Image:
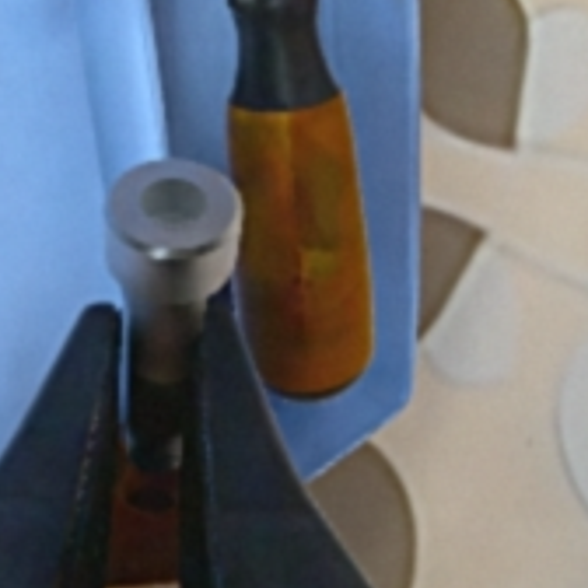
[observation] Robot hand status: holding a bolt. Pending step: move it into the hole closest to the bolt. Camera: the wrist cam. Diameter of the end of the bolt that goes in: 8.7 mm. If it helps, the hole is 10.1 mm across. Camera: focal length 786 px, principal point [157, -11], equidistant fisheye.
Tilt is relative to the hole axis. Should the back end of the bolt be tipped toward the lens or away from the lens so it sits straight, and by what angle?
Toward the lens, 2°
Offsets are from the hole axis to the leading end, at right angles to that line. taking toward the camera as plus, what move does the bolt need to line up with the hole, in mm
+1.9 mm
